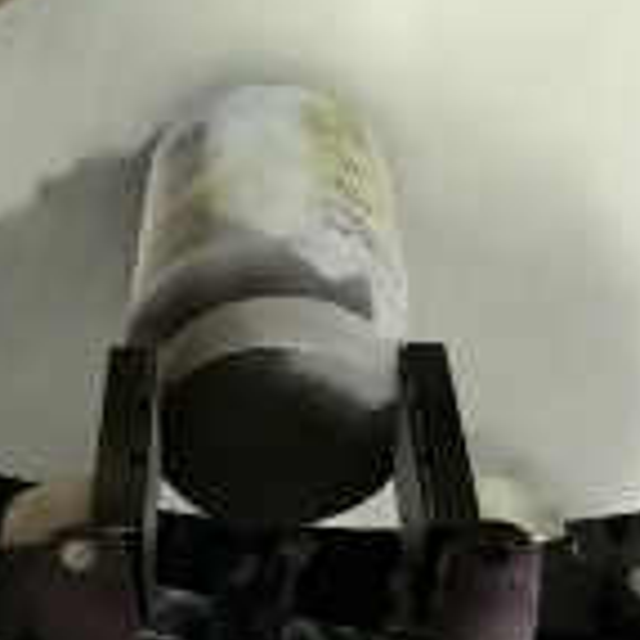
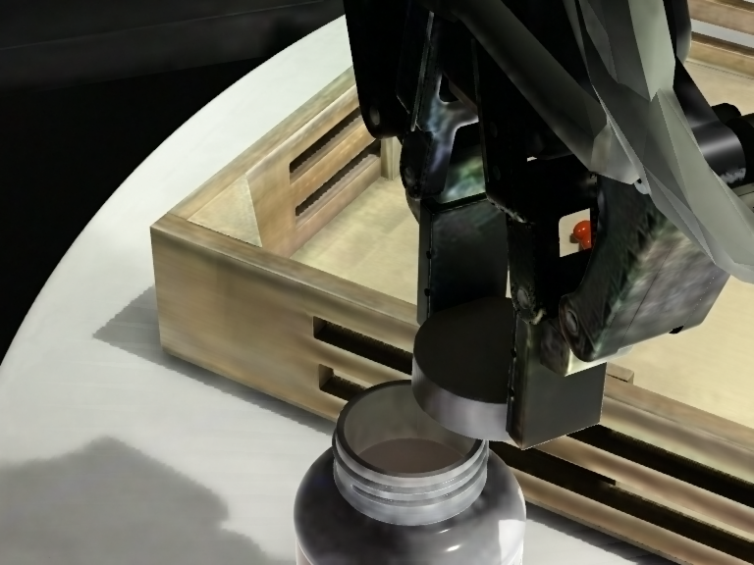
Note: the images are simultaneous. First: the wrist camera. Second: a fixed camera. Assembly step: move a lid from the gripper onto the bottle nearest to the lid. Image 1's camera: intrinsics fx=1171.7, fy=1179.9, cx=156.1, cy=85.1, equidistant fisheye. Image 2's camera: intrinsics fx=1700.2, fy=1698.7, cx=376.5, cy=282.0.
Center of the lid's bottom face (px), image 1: [278, 394]
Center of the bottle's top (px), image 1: [269, 466]
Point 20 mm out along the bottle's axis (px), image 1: [269, 554]
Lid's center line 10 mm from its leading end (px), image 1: [279, 438]
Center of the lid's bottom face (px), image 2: [496, 384]
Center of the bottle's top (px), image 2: [410, 426]
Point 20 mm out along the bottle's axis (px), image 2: [411, 360]
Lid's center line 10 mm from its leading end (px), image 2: [498, 351]
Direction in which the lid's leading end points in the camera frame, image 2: [0.00, 0.80, 0.60]
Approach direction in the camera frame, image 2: [0.00, 0.80, 0.60]
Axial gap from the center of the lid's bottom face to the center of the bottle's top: 5.3 mm
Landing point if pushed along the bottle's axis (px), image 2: [495, 401]
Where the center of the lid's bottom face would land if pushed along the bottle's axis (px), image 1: [278, 371]
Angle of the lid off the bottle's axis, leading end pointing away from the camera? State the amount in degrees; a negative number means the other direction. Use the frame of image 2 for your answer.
0
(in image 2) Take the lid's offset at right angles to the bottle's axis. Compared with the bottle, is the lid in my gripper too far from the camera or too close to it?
It's too far from the camera.
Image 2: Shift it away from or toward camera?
Toward
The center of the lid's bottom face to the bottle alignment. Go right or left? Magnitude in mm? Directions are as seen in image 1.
Left, 1.5 mm
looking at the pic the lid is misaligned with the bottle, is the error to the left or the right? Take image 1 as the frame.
to the right
